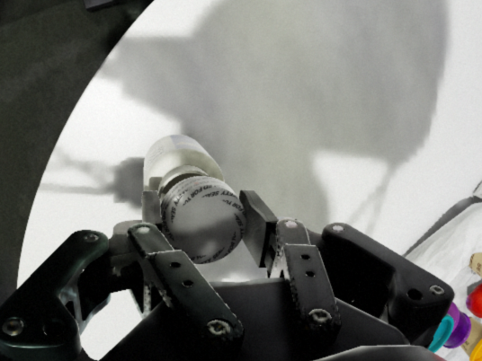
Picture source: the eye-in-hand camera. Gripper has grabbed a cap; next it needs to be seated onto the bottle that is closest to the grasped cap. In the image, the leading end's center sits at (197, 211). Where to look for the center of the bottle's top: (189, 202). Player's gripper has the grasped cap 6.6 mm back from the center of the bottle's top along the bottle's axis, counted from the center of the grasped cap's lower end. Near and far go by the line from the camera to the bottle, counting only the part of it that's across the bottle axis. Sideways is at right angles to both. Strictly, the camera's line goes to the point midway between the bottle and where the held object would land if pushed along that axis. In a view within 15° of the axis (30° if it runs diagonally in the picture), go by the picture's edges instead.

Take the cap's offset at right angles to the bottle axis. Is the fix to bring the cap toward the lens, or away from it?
Toward the lens, 3.9 mm.
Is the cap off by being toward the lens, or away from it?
Away from the lens, 3.9 mm.
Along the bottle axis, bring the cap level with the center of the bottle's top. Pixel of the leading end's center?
(196, 207)
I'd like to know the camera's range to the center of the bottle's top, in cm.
18.2 cm
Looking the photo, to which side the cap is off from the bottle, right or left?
Right
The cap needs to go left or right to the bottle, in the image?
Left
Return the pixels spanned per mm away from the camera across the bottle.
1.9
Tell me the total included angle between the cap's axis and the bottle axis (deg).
4°
